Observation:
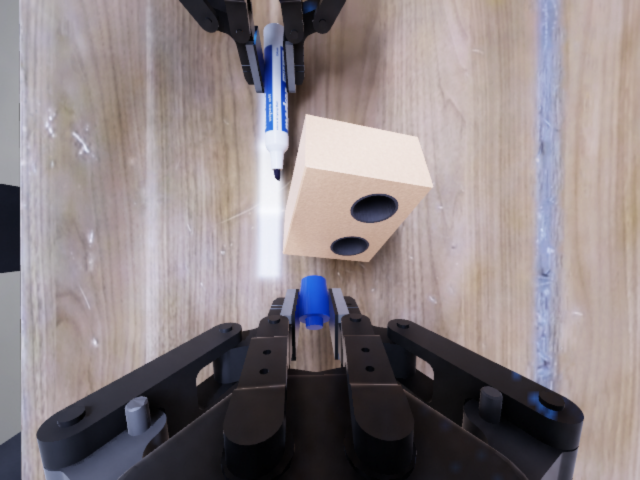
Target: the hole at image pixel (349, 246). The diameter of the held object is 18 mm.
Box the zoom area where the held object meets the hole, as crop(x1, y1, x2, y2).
crop(250, 210, 430, 390)
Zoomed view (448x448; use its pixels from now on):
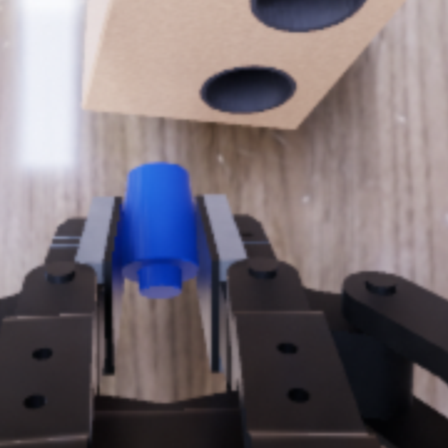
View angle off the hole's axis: 60°
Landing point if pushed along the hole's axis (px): (157, 109)
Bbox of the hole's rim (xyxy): [205, 68, 290, 111]
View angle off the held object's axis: 63°
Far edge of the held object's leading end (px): (160, 190)
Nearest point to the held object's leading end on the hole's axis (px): (254, 160)
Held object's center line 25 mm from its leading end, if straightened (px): (159, 280)
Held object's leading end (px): (158, 176)
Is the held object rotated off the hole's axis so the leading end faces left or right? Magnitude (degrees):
Left, 1°
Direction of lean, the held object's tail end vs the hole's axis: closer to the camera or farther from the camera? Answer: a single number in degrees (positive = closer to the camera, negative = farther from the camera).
4
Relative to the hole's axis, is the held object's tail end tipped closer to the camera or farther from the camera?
Closer
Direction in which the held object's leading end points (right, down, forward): [-0.03, -0.82, 0.58]
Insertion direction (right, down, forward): [-0.02, -0.85, 0.52]
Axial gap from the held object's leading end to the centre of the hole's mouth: 19 mm
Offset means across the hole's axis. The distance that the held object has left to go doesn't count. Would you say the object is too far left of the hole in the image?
Yes
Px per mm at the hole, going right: 4.0
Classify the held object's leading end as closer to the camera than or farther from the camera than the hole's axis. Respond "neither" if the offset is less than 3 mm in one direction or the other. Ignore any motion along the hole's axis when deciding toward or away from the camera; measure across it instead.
Farther
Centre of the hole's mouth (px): (247, 91)
